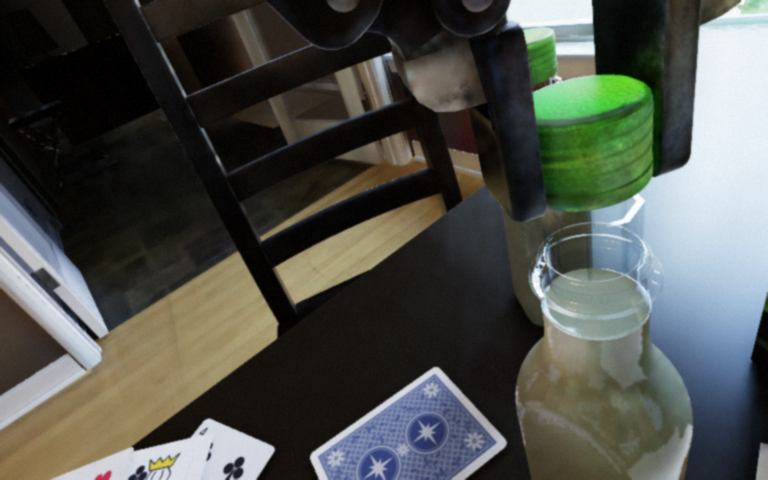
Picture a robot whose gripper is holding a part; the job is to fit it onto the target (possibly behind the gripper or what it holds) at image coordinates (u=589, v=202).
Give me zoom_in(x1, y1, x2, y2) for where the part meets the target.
zoom_in(490, 60, 680, 250)
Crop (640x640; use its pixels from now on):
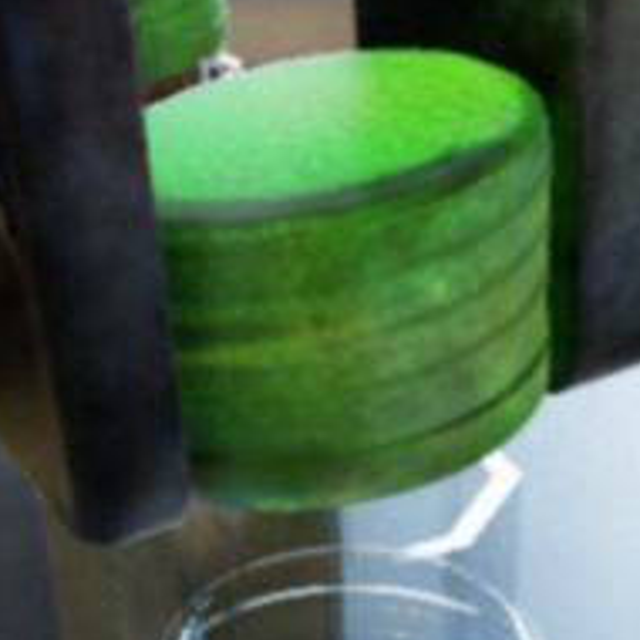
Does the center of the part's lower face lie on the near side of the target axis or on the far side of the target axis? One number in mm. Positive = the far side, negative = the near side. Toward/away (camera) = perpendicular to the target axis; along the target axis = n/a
1.6
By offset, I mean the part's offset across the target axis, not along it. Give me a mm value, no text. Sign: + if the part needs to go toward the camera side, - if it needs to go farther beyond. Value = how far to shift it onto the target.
1.6
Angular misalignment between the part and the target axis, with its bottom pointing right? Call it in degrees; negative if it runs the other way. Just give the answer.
1
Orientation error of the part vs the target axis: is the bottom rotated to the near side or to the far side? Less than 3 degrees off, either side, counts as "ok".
ok
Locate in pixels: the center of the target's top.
(336, 481)
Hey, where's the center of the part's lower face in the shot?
(310, 396)
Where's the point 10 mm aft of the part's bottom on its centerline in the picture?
(300, 253)
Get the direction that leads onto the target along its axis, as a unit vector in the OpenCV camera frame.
[0.29, 0.78, 0.55]
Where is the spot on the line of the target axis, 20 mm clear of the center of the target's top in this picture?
(325, 191)
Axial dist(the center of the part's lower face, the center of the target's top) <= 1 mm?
no
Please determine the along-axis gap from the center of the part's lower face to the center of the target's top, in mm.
5.5
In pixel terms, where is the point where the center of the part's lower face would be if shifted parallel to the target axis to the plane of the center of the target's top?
(314, 468)
